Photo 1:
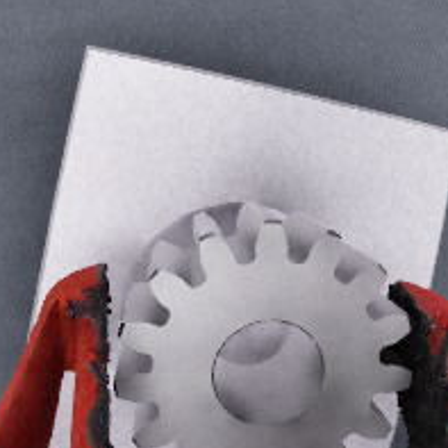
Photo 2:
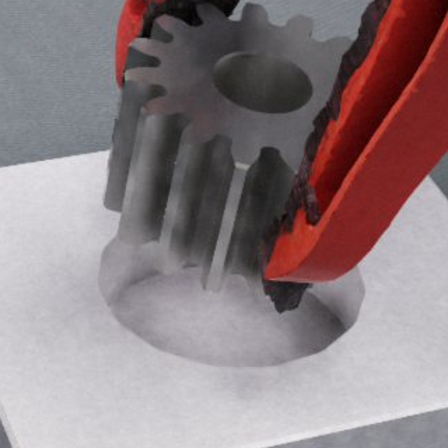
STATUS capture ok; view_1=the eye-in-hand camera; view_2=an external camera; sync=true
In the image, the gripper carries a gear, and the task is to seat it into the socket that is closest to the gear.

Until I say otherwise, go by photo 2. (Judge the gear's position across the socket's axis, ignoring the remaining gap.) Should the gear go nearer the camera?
No
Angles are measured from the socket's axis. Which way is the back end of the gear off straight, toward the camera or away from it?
Toward the camera, by 3°.
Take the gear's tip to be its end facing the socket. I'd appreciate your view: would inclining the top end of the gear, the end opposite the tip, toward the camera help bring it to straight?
No
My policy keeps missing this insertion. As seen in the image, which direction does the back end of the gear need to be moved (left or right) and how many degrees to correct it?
Left, 6 degrees
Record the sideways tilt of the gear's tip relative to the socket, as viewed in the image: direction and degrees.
Left, 6°
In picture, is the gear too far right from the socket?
No
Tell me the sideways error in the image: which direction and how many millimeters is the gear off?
Left, 1.2 mm
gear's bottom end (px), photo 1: [247, 324]
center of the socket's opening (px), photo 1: [234, 317]
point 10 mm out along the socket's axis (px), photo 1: [245, 328]
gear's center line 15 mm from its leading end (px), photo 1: [258, 350]
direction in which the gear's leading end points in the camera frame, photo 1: [0.02, -0.02, 1.00]
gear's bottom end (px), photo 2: [231, 208]
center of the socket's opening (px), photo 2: [231, 278]
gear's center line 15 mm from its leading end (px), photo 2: [249, 136]
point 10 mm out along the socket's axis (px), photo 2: [236, 231]
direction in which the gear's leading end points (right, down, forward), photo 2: [-0.17, 0.71, 0.69]
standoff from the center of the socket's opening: 16.1 mm
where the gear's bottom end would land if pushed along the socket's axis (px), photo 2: [223, 285]
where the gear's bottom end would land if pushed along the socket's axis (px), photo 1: [229, 306]
